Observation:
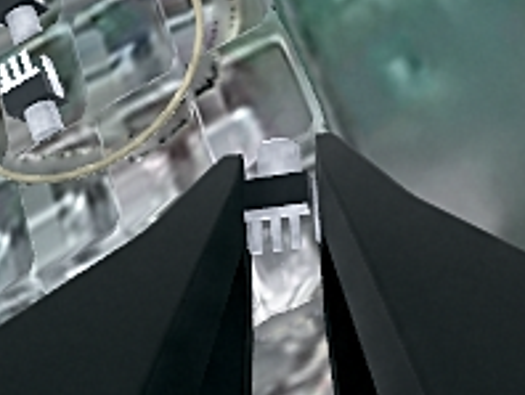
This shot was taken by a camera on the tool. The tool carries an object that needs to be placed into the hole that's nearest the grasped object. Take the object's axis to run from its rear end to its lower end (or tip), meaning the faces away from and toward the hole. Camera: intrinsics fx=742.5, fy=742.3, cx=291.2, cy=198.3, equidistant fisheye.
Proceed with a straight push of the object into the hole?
Yes. It's lined up and straight, so guide it straight in.
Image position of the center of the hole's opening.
(300, 219)
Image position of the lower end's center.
(290, 210)
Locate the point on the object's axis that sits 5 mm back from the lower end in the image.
(281, 201)
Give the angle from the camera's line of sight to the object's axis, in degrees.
21.2
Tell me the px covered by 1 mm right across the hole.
6.1
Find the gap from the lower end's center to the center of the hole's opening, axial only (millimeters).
10.5
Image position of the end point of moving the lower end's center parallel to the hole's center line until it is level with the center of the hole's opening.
(306, 227)
